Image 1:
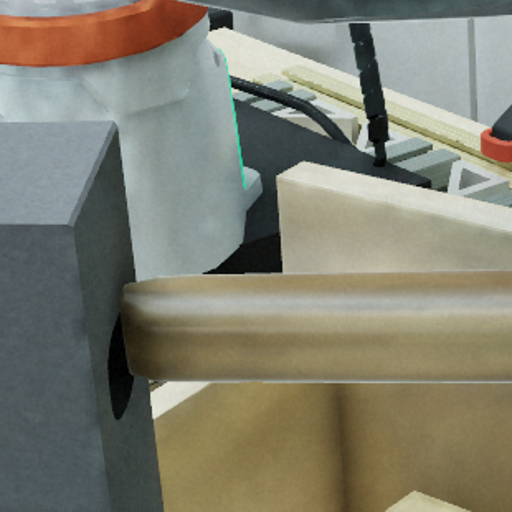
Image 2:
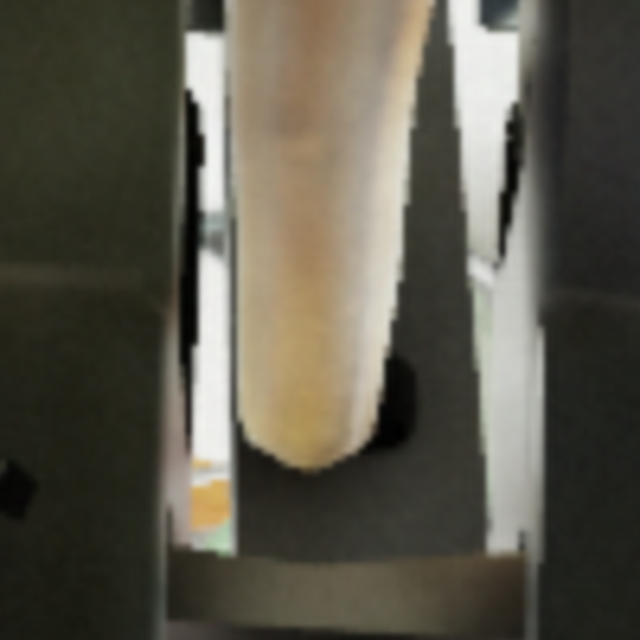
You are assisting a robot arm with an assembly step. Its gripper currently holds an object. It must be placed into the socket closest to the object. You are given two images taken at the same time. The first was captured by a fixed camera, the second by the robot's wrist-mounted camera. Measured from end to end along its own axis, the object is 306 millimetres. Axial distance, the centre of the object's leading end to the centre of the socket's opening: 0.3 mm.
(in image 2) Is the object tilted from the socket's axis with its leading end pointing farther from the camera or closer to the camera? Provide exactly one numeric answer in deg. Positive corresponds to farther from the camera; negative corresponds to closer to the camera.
1
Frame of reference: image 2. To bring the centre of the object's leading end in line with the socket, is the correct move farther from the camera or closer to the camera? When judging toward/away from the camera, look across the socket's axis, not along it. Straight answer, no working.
Farther
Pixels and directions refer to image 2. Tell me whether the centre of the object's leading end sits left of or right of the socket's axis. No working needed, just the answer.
Left
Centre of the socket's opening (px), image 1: (122, 361)
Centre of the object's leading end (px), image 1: (128, 329)
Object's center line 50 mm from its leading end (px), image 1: (496, 328)
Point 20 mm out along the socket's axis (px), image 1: (265, 365)
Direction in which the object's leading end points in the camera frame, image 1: [-0.95, 0.04, 0.32]
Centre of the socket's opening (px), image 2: (347, 398)
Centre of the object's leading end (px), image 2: (308, 416)
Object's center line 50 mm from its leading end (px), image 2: (319, 251)
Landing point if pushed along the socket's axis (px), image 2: (308, 417)
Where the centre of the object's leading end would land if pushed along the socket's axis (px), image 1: (126, 329)
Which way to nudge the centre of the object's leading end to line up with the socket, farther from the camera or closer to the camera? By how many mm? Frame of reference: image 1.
Closer, 2.8 mm
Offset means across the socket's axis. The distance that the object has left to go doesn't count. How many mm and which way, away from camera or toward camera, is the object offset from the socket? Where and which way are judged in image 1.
2.8 mm away from the camera.
